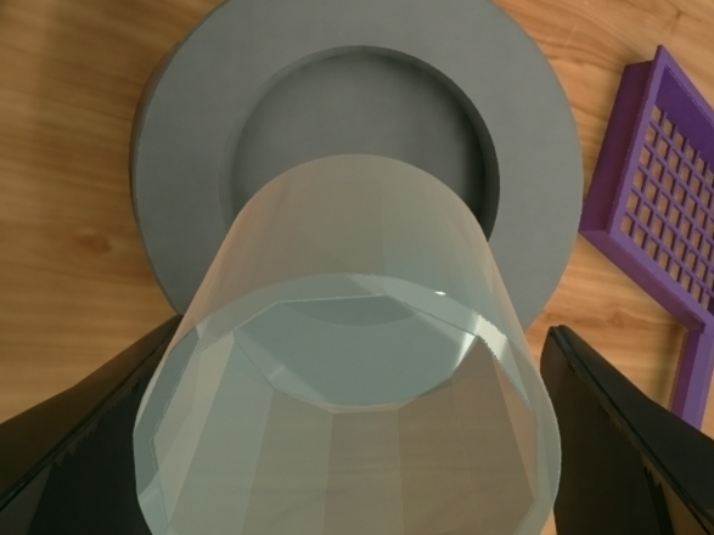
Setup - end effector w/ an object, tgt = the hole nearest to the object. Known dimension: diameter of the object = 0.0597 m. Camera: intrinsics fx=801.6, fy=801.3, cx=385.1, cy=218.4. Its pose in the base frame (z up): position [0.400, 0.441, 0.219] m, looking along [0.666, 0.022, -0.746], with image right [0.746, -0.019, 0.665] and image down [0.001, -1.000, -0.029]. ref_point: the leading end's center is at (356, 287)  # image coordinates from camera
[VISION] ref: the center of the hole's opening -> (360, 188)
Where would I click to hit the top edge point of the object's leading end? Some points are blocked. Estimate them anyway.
(355, 153)
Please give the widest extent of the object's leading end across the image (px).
275 px
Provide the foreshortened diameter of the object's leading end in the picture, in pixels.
253 px
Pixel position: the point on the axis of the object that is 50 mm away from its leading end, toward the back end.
(350, 411)
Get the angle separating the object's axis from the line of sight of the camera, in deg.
23°
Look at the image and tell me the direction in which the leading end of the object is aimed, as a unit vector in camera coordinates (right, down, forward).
[-0.02, -0.31, 0.95]
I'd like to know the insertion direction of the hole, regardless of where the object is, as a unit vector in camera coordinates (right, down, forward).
[-0.04, -0.12, 0.99]
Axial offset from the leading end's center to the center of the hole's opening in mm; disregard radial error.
Can't tell exactly from nearly end-on: about 4 to 24 mm. A look from the side would settle it.
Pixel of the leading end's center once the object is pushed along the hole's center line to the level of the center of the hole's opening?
(356, 277)
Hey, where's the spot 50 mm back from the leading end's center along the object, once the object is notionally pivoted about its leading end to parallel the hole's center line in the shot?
(357, 352)
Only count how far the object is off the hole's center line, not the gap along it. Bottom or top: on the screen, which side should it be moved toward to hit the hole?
top
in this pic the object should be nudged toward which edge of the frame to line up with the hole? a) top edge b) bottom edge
a
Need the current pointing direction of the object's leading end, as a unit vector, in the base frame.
[0.62, 0.33, -0.71]
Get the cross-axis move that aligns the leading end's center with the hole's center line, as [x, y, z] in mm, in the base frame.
[-0.9, 20.5, 3.0]
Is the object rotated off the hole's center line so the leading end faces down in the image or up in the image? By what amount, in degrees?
up, 11°
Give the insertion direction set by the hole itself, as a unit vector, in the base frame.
[0.63, 0.14, -0.76]
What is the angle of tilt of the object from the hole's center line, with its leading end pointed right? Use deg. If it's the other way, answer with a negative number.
+1
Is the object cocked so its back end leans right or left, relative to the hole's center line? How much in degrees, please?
left, 1°
